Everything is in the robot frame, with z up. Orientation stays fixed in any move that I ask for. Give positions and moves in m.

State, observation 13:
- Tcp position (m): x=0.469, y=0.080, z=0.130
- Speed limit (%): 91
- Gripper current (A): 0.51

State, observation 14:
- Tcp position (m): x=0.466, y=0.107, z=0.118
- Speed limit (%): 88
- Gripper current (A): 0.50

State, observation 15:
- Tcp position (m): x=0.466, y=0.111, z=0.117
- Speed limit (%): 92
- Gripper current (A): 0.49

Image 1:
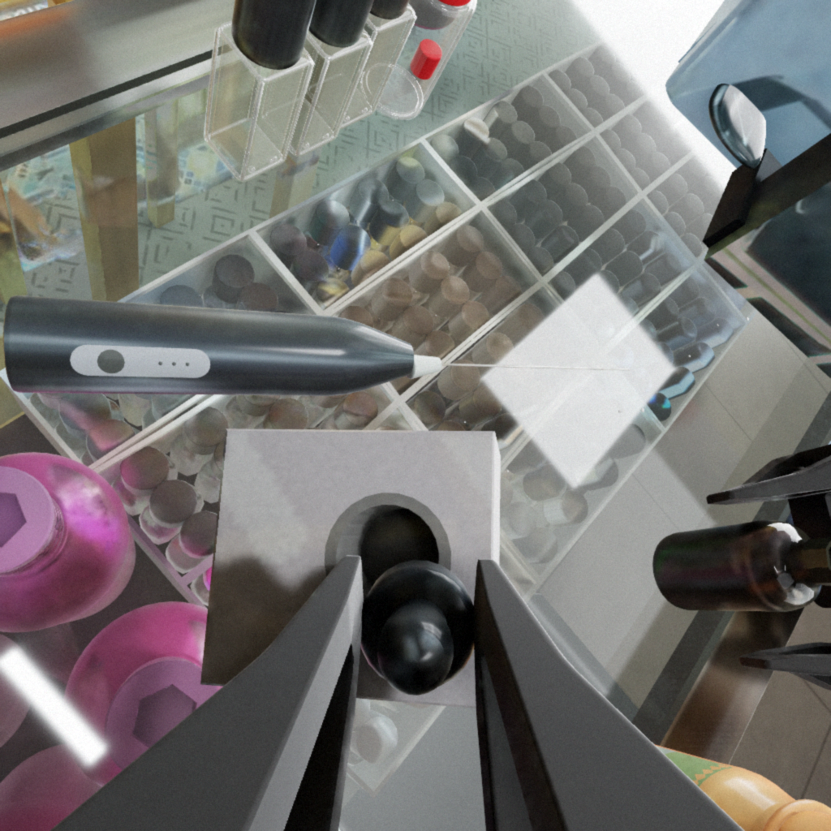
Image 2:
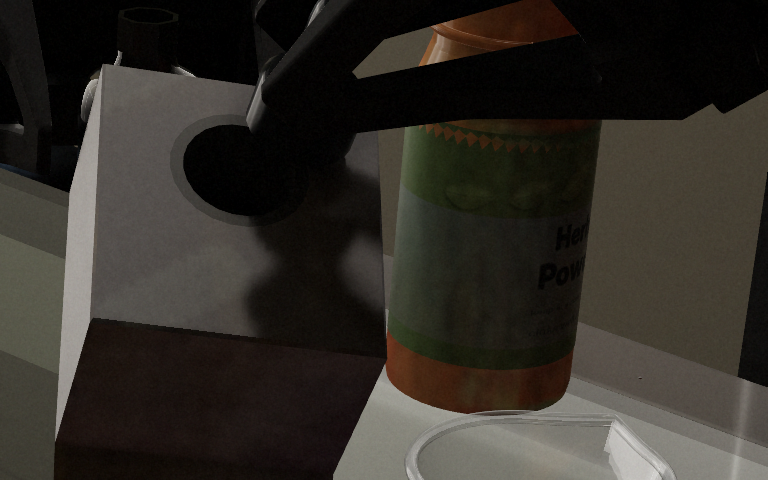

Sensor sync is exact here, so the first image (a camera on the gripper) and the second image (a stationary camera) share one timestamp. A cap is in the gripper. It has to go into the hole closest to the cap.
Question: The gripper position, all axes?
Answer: x=0.466, y=0.111, z=0.117

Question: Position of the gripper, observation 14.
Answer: x=0.466, y=0.107, z=0.118

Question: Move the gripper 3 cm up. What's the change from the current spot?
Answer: x=0.000, y=0.000, z=0.030
